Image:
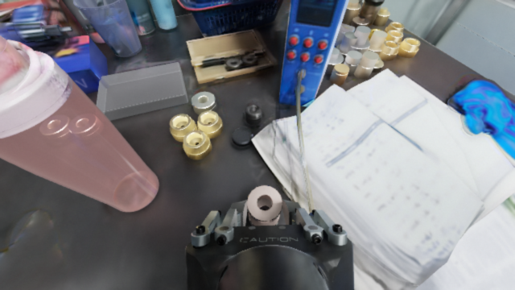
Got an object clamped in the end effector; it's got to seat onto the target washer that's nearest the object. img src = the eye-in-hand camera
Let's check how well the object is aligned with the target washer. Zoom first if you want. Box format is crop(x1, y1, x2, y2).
crop(210, 170, 310, 270)
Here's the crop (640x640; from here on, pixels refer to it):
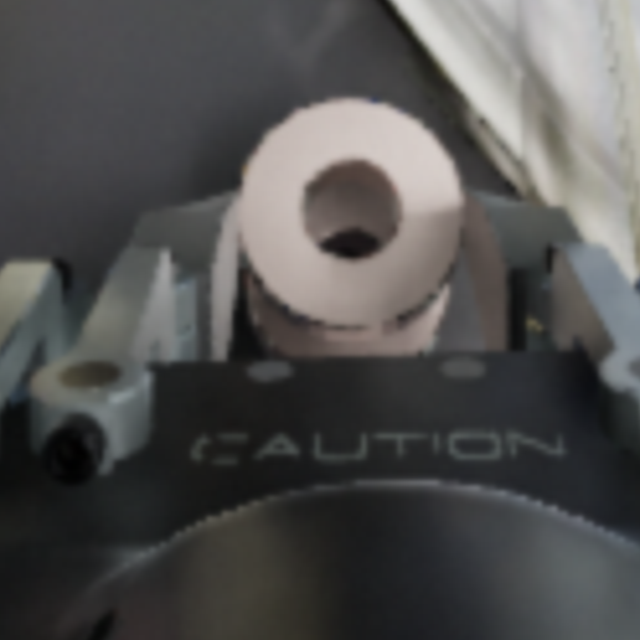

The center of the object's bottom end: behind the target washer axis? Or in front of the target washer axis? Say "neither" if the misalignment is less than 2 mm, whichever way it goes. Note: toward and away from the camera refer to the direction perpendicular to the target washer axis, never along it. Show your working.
Leading end at x=350, y=225, target washer at x=348, y=273
Gap along the axis ≈ 19.8 mm
Pushed straight on, it lands at x=346, y=256
Its miss has a component of 16.1 px away from the viewer
Scale that way ≈ 5.25 px/mm
Offset = 16.1 / 5.25 = 3.1 mm
Answer: Behind

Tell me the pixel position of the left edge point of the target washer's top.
x=245, y=258

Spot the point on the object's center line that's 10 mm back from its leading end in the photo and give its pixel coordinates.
x=350, y=213

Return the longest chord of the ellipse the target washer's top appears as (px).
213

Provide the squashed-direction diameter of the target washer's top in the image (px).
203

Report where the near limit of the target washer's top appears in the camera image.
x=335, y=383

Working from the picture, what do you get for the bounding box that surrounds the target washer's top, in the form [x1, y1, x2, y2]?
[244, 172, 451, 383]

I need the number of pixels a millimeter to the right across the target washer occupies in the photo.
5.2

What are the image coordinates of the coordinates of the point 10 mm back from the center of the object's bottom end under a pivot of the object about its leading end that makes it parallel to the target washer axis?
x=352, y=208
